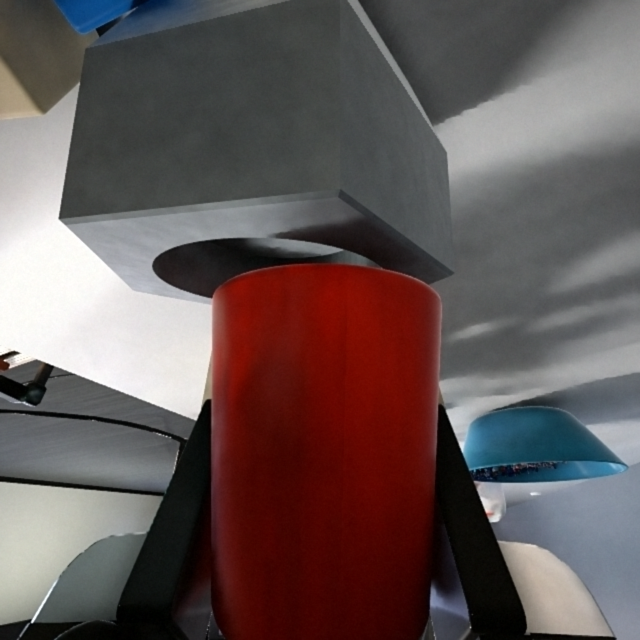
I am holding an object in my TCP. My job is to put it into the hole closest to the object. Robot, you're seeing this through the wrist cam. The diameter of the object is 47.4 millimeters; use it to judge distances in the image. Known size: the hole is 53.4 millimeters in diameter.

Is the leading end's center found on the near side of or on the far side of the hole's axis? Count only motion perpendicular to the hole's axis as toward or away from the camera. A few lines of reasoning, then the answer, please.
Leading end at [326, 304], hole at [275, 284]
Gap along the axis ≈ 6.4 mm
Pushed straight in, it lands at [326, 276]
Its miss has a component of 8.9 px to the near side
Scale that way ≈ 1.23 px/mm
Offset = 8.9 / 1.23 = 7.2 mm
So: Near side
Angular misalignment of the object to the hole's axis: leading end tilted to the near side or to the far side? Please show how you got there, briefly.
Leading end at [326, 304]
50 mm back along its center line: [320, 566]
If it were straight, that would be at [324, 555]
The difference has a component of 11.0 px to the near side
At about 3.28 px/mm, that's 11.0 / 3.28 = 3.4 mm
Its back end leans asin(3.4 / 50) = 4° that way, so its leading end points to the far side
So: Far side
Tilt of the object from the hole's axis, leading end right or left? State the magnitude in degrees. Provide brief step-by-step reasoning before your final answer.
Leading end at [326, 304]
50 mm back along its center line: [320, 566]
If it were straight, that would be at [324, 555]
The difference has a component of 5.5 px left
At about 5.27 px/mm, that's 5.5 / 5.27 = 1.0 mm
Its back end leans asin(1.0 / 50) = 1° that way, so its leading end points right
So: Right, 1°
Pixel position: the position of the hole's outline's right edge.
[382, 287]
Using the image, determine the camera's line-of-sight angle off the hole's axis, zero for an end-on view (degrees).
74°
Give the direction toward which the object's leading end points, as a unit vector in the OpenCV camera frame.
[0.02, -0.97, 0.23]
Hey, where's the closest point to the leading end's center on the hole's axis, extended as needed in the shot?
[274, 309]
